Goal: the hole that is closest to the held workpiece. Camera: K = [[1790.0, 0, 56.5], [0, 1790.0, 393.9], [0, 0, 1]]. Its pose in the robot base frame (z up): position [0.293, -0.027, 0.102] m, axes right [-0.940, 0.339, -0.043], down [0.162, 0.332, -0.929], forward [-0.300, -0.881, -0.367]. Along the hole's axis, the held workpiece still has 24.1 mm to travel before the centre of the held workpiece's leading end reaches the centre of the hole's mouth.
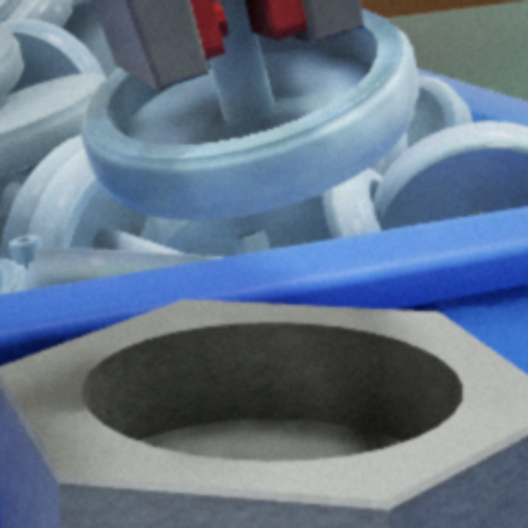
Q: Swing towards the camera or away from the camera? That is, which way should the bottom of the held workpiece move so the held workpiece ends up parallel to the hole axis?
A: Towards

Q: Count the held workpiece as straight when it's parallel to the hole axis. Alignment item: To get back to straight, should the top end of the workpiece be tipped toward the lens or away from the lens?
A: The top end should be tipped 13° away from the lens.

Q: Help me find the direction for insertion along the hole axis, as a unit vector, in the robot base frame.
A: [0.00, 0.00, -1.00]

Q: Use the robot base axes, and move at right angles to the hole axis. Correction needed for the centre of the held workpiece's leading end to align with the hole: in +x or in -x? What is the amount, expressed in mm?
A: +x, 0.4 mm

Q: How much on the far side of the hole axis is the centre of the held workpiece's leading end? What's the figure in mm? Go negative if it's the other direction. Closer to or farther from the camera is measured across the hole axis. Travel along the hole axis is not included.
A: +3.5

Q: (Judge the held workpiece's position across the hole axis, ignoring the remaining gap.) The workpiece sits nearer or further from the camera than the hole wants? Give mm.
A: Further, 3.5 mm.

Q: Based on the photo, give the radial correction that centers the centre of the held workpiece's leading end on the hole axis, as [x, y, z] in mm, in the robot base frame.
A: [0.4, 3.8, 0.0]

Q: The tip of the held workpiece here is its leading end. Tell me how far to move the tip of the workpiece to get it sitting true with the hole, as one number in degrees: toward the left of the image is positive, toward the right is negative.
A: 13°

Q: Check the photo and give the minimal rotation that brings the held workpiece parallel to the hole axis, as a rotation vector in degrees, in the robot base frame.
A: [6, -17, 0]

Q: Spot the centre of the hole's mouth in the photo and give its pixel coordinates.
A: (270, 385)

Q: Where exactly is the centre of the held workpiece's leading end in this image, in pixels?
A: (256, 139)

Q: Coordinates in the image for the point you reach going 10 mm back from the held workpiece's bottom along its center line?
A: (232, 45)

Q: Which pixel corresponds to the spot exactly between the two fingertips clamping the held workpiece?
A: (223, 13)

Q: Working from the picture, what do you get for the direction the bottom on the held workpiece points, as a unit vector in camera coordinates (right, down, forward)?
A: [0.28, 0.81, 0.52]

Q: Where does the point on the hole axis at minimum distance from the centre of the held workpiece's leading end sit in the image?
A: (270, 148)

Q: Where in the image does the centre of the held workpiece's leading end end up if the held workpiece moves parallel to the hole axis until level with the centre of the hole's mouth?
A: (256, 372)
